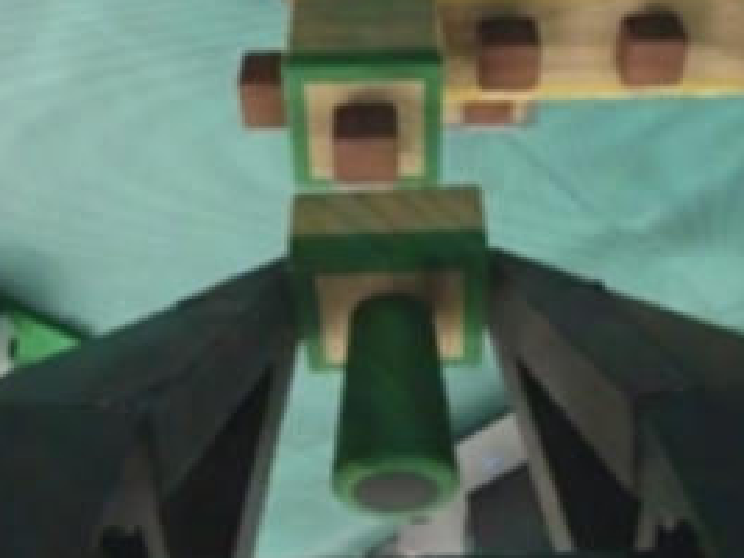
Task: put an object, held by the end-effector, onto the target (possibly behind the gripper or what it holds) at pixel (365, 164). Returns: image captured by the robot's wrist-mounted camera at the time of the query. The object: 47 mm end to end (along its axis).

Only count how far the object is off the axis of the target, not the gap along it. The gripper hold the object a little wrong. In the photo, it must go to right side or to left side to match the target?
Left side

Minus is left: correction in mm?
-4 mm

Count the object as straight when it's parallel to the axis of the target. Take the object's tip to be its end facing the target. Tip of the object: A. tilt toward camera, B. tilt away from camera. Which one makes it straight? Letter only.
B

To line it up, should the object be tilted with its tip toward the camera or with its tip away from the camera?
Tilt it 5° with its tip away from the camera.
